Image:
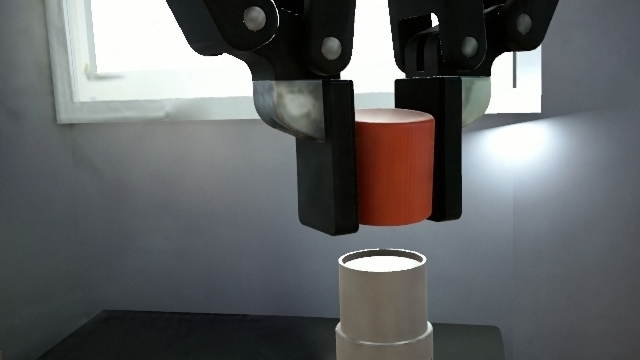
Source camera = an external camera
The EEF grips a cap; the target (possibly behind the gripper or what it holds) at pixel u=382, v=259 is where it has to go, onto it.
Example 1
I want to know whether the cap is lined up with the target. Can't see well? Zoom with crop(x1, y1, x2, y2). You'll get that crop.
crop(230, 70, 490, 330)
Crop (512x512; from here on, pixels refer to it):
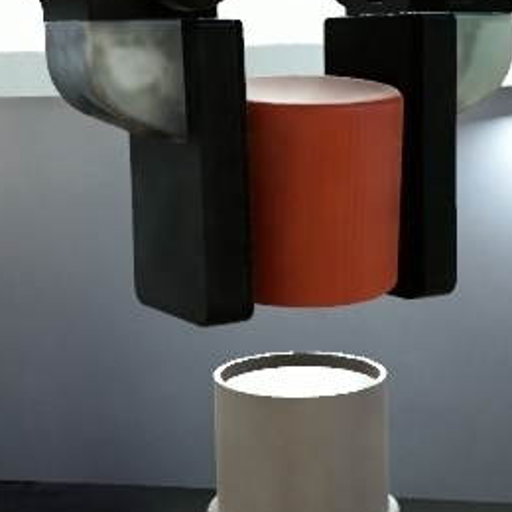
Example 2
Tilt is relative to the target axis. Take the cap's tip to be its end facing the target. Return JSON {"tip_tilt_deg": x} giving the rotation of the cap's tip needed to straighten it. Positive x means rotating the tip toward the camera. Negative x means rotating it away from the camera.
{"tip_tilt_deg": 6}
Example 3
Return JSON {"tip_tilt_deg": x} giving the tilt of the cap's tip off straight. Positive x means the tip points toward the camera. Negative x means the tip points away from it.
{"tip_tilt_deg": -6}
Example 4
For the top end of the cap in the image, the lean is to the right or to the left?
right
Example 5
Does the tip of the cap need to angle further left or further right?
Further right
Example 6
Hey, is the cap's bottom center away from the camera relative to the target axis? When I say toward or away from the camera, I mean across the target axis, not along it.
No
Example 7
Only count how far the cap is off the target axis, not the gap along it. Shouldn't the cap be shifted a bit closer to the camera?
No
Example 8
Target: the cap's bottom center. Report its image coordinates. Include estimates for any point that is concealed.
(295, 276)
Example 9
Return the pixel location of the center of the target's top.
(299, 372)
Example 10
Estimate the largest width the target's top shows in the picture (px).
174 px
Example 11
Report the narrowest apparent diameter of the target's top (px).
45 px
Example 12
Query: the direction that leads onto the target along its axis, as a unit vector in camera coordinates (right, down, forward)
[0.04, 0.99, 0.15]
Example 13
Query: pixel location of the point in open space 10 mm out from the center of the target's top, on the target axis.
(297, 302)
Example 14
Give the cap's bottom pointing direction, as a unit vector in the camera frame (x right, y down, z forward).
[-0.01, 0.97, 0.25]
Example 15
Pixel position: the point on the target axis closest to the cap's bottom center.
(296, 271)
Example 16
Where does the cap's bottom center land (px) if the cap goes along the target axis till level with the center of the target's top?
(298, 379)
